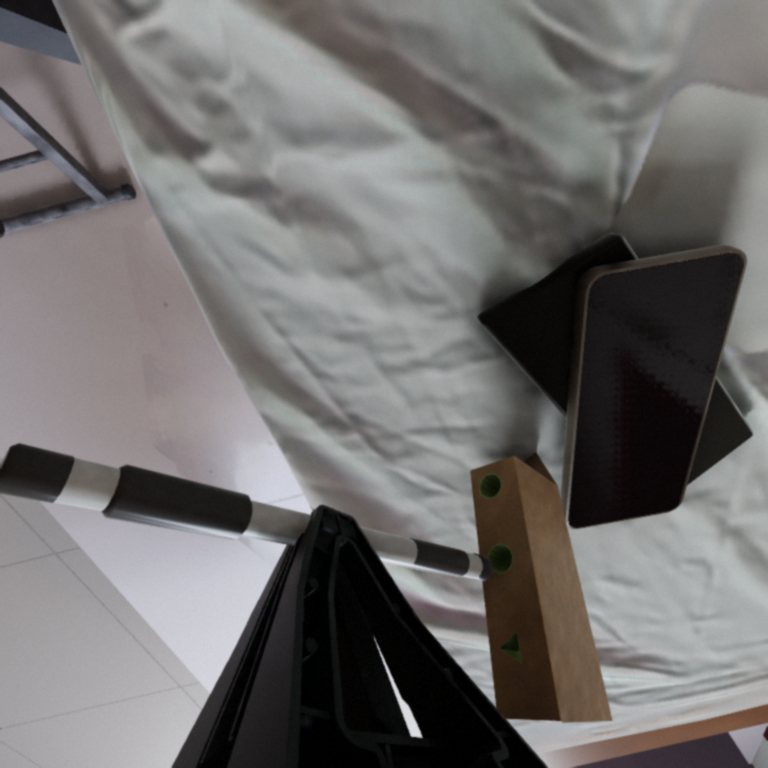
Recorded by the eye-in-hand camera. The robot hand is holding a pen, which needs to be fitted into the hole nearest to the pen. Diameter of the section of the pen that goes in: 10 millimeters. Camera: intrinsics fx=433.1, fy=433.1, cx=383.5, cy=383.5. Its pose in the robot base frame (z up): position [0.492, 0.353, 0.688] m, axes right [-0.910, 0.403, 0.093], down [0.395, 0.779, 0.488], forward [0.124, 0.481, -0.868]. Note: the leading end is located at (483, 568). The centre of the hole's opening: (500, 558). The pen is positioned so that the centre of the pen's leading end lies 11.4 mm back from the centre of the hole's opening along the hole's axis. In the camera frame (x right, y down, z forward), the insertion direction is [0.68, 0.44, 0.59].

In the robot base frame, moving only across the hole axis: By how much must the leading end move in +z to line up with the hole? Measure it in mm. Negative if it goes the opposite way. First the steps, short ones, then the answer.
Move down in the image ≈ -6.2 mm, along [0.63, 0.42, 0.65]
Move away from the camera ≈ 0.7 mm, along [0.69, 0.10, -0.72]
z: -6.2 × 0.65 + 0.7 × -0.72 = -4.5 mm
Answer: -4.5
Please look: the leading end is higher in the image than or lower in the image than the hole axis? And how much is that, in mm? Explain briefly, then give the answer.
Leading end at (483, 568), hole at (500, 558)
Gap along the axis ≈ 11.4 mm
Pushed straight in, it lands at (497, 573)
Its miss has a component of 15.1 px down in the image
Scale that way ≈ 2.43 px/mm
Offset = 15.1 / 2.43 = 6.2 mm
Answer: 6.2 mm lower
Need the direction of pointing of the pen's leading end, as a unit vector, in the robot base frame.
[-0.41, 0.87, -0.28]
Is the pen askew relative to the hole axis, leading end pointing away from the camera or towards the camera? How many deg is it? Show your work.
If it were straight, the pen would be seen about 33° from end-on
It's seen about 33° from end-on
Its back end leans 33 - 33 = 0°
Answer: 0°
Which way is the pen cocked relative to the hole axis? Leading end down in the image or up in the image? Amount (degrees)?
4° up
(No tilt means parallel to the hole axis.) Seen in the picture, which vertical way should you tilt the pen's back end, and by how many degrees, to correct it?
Up, 4°
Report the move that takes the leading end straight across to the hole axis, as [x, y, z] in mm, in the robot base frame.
[-3.4, -2.6, -4.5]
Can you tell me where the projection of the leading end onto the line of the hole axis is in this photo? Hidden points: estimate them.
(486, 552)
